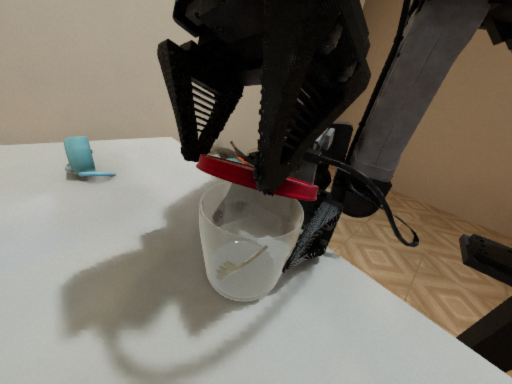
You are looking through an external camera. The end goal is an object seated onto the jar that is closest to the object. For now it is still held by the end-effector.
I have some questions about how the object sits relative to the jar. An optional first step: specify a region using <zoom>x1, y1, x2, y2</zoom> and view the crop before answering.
<zoom>150, 110, 330, 290</zoom>
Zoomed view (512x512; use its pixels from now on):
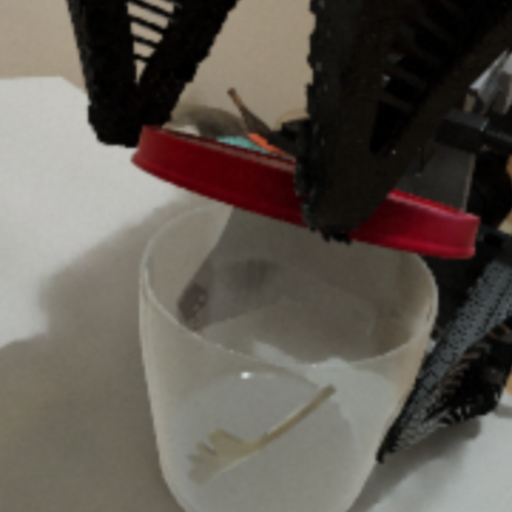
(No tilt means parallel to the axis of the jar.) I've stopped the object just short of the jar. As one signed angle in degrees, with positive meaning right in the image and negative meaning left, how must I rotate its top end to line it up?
-6.7°
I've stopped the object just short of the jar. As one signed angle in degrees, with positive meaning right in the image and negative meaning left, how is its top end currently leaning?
6.7°
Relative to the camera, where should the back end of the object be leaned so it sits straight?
Toward the camera
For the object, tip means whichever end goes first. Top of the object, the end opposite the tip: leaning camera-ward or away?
Away
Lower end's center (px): [303, 203]
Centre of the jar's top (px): [293, 263]
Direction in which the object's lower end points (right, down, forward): [-0.27, 0.95, 0.15]
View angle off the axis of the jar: 57.7°
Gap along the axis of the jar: 21.0 mm
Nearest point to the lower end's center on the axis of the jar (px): [302, 203]
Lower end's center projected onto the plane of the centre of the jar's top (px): [294, 263]
